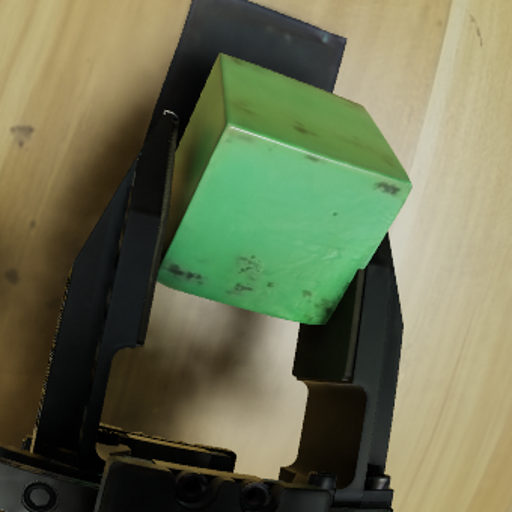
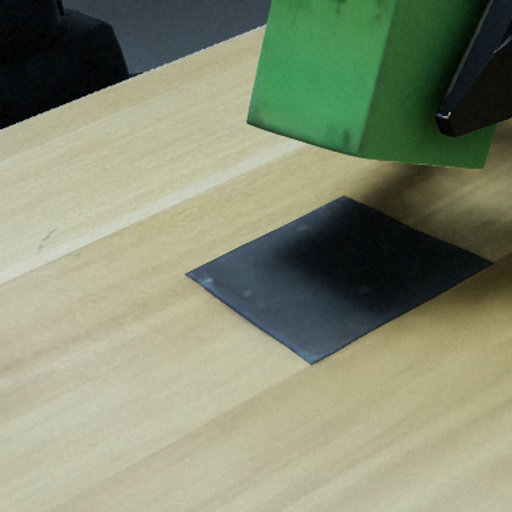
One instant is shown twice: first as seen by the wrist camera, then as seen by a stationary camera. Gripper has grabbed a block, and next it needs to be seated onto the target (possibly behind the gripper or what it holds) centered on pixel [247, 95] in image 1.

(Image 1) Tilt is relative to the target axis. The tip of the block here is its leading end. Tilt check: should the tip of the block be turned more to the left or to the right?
left

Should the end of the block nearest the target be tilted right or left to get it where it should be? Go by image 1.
left

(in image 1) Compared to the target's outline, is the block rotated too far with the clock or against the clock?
with

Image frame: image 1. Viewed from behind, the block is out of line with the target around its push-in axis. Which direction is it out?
Clockwise

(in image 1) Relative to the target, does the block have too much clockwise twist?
Yes.

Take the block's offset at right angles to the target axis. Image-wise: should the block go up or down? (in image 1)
Up

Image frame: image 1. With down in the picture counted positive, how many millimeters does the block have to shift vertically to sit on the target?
-14.5 mm

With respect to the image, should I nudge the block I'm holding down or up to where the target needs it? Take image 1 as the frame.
up

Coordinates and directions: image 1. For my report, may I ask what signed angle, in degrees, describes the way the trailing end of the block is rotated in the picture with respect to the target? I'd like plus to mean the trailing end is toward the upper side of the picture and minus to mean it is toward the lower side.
-25°

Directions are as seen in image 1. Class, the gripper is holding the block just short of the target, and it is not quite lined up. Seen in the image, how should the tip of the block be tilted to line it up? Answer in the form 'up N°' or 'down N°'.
down 25°

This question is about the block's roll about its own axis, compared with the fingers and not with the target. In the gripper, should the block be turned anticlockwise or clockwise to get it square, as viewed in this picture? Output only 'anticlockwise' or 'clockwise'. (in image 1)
anticlockwise
